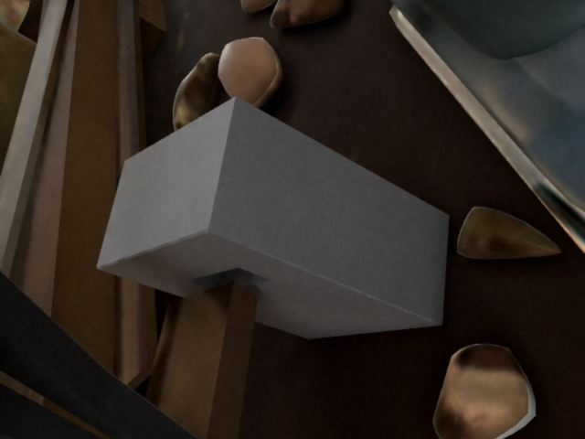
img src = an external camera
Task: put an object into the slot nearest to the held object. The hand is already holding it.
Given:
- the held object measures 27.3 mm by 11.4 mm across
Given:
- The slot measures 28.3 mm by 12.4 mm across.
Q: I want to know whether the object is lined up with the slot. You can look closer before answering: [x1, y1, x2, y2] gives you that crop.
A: [110, 199, 350, 439]
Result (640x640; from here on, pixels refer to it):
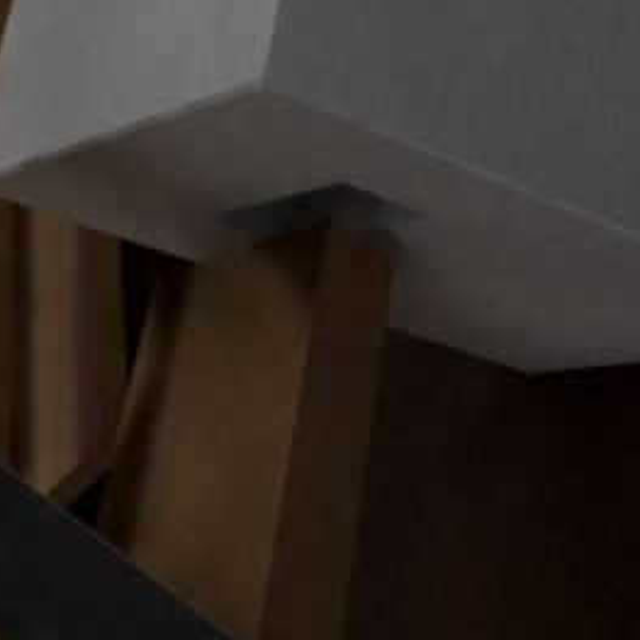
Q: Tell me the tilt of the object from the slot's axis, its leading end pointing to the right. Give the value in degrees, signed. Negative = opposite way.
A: 0
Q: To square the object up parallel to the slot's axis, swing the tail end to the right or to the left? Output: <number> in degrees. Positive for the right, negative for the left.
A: 0
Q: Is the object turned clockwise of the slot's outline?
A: Yes.
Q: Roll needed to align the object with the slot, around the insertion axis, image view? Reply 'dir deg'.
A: ccw 11
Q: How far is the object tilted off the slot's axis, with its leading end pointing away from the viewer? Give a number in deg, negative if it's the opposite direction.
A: 17
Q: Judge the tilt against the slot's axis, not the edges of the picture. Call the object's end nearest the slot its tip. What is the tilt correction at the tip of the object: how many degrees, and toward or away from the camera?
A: 17° toward the camera
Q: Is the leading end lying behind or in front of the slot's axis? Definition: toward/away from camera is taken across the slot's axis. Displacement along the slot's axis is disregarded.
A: Behind
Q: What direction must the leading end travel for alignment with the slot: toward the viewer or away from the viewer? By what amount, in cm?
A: Toward, 0.43 cm
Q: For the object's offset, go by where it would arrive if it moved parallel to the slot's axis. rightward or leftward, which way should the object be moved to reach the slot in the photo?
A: rightward
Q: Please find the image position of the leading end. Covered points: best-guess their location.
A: (273, 271)
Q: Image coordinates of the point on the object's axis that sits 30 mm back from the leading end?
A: (226, 513)
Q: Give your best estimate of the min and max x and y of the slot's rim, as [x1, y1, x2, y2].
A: [205, 182, 431, 246]
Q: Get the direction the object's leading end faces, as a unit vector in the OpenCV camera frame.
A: [0.09, -0.78, 0.62]
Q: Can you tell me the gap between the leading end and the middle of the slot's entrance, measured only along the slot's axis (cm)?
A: 0.61 cm
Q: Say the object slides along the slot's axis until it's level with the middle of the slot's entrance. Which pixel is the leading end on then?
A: (282, 221)
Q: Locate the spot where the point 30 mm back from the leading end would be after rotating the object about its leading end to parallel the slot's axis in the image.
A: (221, 534)
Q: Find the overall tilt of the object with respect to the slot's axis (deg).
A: 17°
